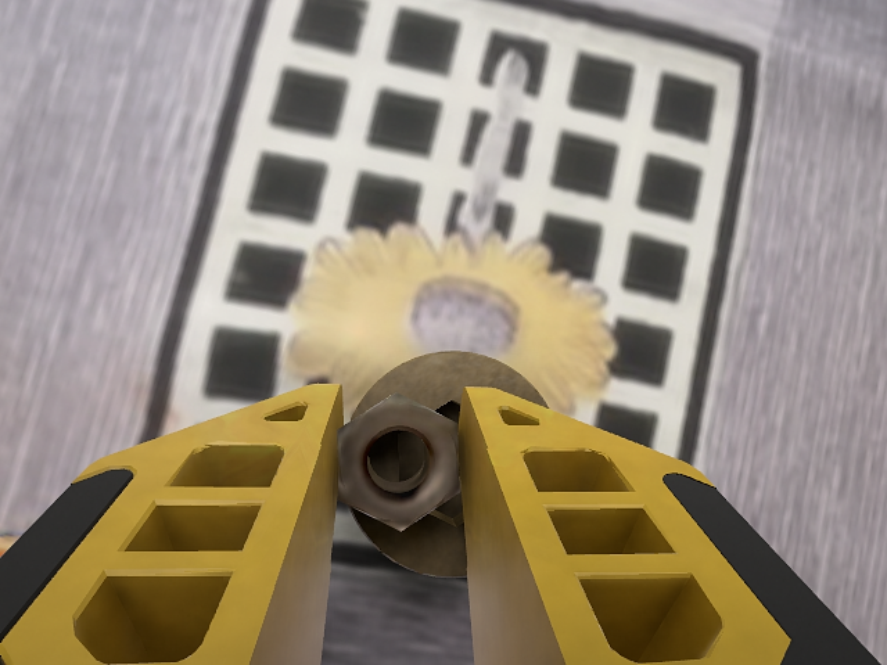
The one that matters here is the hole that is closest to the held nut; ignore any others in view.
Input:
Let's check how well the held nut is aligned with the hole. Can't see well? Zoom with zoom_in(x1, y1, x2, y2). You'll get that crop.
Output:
zoom_in(200, 280, 580, 660)
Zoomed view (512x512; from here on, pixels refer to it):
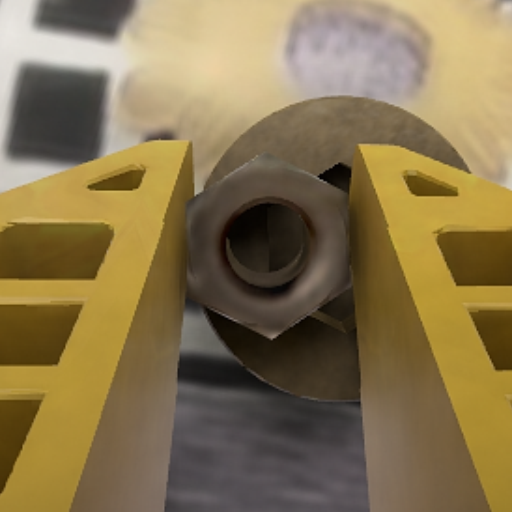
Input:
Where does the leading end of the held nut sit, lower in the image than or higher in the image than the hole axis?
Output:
Higher
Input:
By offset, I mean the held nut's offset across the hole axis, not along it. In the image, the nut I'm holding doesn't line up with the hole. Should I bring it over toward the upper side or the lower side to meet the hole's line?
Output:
lower
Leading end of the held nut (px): (266, 235)
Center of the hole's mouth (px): (343, 246)
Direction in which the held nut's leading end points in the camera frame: [-0.10, 0.10, 0.99]
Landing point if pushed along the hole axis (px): (265, 233)
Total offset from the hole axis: 10.3 mm
